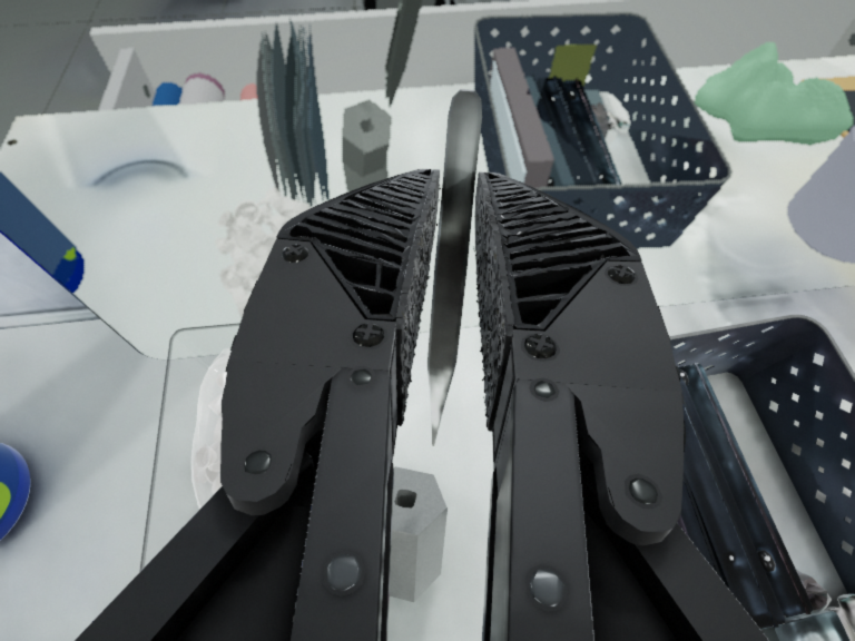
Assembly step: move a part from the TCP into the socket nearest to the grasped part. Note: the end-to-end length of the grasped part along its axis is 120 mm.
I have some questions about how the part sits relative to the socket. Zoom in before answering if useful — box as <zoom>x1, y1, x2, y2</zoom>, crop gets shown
<zoom>330, 390, 500, 560</zoom>
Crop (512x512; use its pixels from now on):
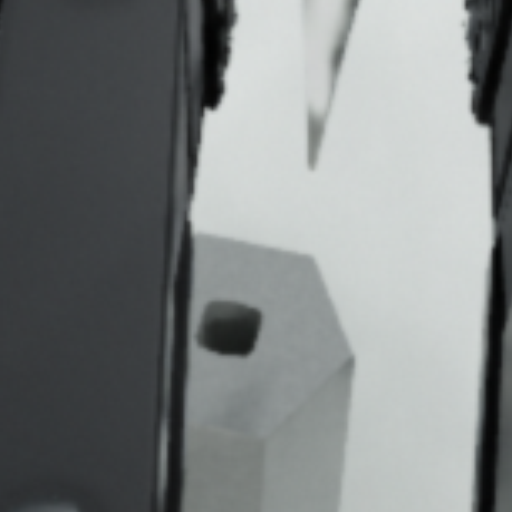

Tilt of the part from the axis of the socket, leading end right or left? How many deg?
Left, 1 degree

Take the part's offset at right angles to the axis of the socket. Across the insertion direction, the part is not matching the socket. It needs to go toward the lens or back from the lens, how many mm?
Toward the lens, 2.3 mm.

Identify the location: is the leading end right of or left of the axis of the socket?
Right

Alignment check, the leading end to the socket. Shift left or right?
Left

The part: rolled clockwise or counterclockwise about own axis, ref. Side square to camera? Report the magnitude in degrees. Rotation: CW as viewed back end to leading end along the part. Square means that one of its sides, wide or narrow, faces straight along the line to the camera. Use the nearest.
Clockwise, 7 degrees
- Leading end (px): (316, 151)
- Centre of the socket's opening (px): (229, 327)
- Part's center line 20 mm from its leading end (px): (327, 29)
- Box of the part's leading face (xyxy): [306, 132, 325, 171]
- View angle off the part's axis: 45 degrees
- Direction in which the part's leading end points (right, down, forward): [-0.06, 0.85, 0.53]
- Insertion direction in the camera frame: [-0.04, 0.84, 0.54]
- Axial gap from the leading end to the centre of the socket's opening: 32.0 mm
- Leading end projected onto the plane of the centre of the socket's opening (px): (304, 317)
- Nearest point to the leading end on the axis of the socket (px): (234, 160)
